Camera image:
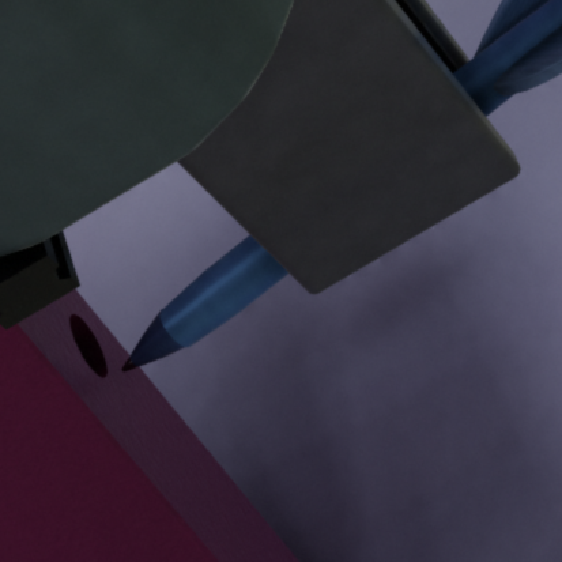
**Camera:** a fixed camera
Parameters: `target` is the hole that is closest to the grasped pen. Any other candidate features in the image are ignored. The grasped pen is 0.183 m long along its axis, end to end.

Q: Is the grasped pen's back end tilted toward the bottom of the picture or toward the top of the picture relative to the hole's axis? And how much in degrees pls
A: 10° up

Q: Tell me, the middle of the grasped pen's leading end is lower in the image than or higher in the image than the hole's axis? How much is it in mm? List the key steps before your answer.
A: Leading end at [123, 370], hole at [88, 345]
Gap along the axis ≈ 2.6 mm
Pushed straight in, it lands at [105, 379]
Its miss has a component of 38.0 px toward the bottom of the picture
Scale that way ≈ 7.96 px/mm
Offset = 38.0 / 7.96 = 4.8 mm
=> 4.8 mm lower

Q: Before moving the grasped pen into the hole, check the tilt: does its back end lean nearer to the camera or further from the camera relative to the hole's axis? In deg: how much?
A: 7° nearer

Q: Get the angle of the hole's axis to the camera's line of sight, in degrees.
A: 73

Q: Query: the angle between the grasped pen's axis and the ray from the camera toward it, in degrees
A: 67

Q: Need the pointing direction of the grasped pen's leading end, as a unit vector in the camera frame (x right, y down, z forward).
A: [-0.76, 0.61, 0.22]

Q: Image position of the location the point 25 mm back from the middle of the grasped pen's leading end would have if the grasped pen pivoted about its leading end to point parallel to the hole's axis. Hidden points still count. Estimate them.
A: [295, 278]
